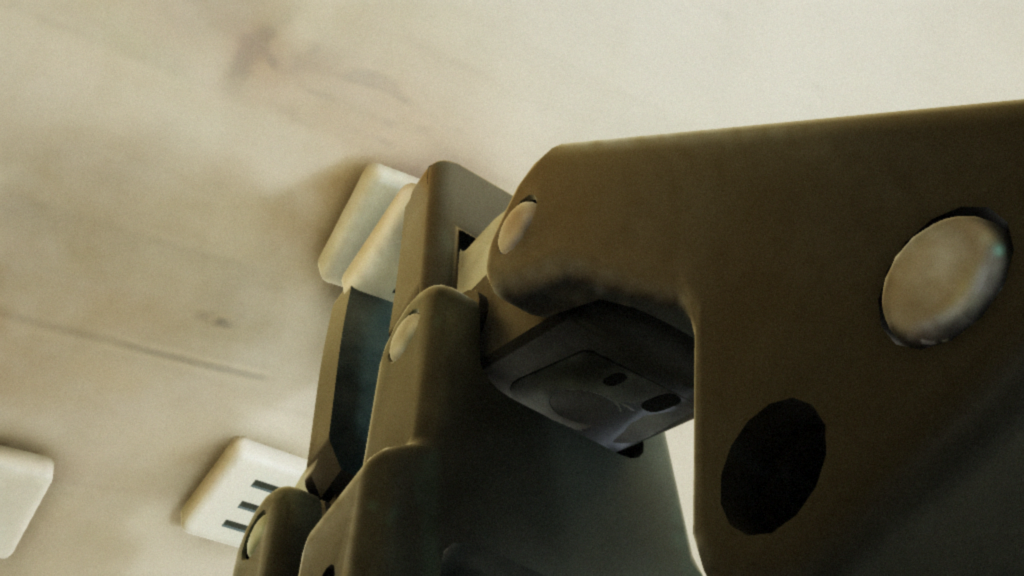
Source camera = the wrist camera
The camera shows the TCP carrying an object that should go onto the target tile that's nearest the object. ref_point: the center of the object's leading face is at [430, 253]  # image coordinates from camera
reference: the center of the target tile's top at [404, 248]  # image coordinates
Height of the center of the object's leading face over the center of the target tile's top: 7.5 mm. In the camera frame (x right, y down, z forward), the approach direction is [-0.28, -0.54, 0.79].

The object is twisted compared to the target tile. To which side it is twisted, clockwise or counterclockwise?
Clockwise

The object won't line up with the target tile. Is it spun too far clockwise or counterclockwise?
It's spun 2.6° too far clockwise.

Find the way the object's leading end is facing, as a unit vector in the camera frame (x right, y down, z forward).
[-0.24, -0.64, 0.73]

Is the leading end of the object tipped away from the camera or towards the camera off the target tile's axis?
towards

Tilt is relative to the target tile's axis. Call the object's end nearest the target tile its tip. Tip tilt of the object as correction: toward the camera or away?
As correction, the tip should be tilted 6.0° away from the camera.

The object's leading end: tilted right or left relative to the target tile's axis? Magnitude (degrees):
right, 3.7°

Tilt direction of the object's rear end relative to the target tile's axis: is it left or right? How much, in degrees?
left, 3.7°

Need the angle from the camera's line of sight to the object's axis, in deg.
40.0°

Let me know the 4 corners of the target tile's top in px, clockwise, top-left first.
[374, 172], [490, 215], [431, 317], [316, 282]

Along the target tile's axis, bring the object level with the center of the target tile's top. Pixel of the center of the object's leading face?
[419, 227]

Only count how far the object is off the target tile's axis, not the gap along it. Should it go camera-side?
No.

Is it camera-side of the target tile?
Yes.

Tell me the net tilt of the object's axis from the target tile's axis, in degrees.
7.0°
